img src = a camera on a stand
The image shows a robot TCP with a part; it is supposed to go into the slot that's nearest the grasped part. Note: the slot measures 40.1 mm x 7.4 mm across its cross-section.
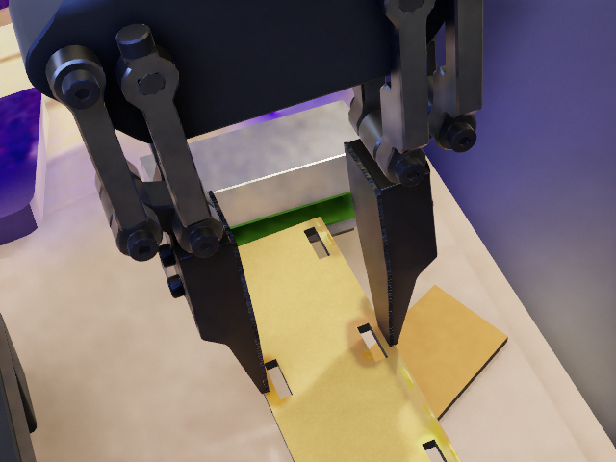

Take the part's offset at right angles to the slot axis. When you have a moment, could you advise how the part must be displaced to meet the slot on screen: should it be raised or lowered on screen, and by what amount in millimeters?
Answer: Raised, 3 mm

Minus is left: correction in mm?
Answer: 9 mm

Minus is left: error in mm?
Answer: -9 mm

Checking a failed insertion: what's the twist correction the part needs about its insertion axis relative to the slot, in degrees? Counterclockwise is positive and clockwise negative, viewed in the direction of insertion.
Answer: -4.0°

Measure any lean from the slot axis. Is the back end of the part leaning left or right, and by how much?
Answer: Right, 3.7°

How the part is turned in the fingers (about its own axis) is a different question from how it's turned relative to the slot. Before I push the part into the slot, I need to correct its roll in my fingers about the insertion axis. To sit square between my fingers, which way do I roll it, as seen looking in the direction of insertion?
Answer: Clockwise

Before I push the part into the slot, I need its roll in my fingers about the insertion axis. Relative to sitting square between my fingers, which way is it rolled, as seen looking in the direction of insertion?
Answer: Counterclockwise

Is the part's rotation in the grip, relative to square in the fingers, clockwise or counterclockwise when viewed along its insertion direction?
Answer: Counterclockwise

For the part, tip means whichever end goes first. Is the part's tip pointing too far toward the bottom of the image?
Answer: No
